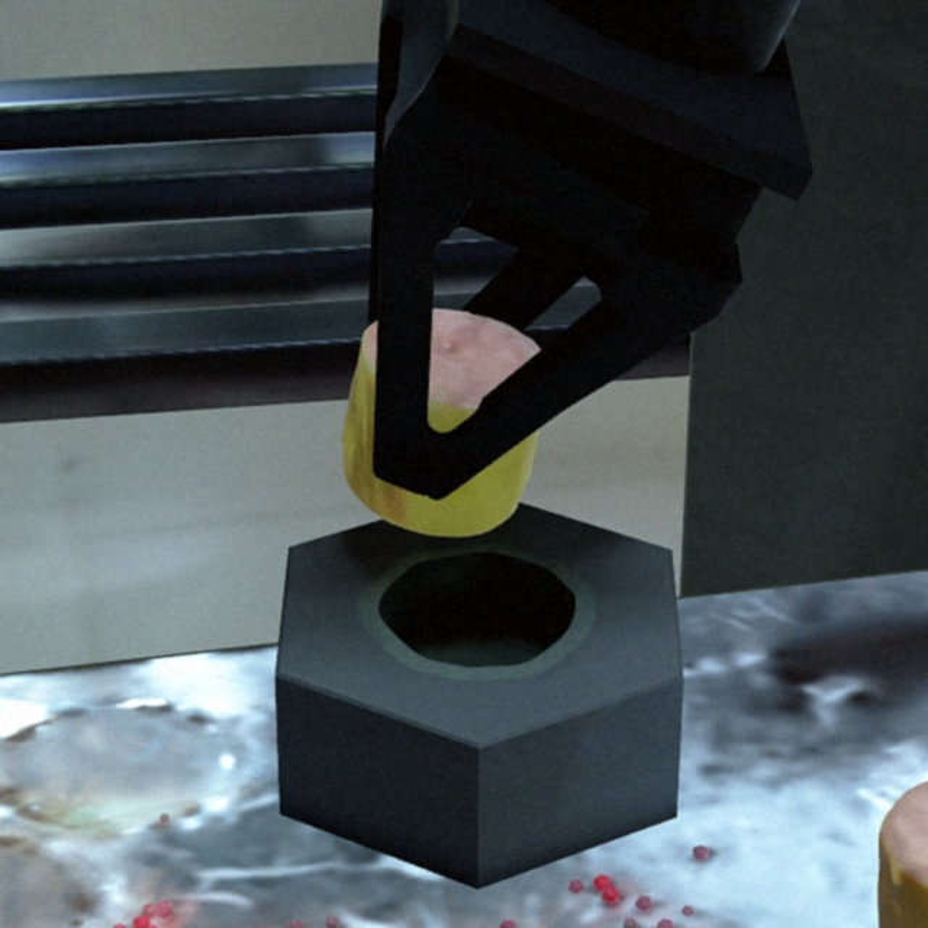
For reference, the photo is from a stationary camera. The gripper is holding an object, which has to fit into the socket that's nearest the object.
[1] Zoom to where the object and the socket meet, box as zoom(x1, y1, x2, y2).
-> zoom(200, 270, 650, 720)
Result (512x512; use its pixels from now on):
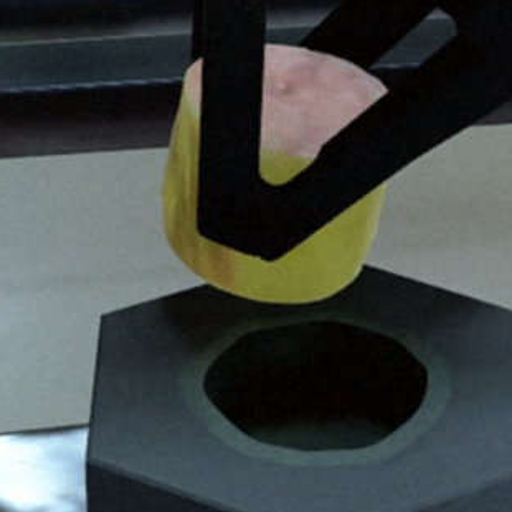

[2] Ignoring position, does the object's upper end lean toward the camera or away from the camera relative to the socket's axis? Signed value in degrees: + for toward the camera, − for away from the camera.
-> -1

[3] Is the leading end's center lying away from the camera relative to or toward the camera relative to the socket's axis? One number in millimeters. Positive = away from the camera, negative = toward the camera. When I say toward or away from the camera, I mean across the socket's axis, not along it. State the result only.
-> 18.3

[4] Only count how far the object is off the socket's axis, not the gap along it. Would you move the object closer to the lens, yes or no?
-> Yes

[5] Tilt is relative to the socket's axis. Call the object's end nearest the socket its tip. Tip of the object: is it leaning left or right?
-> Left.

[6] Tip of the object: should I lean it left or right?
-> Right.
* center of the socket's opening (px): [318, 384]
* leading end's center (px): [263, 255]
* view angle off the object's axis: 59 degrees
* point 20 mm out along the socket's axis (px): [319, 286]
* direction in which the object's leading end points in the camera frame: [-0.17, 0.85, 0.50]
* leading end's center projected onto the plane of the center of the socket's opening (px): [263, 326]
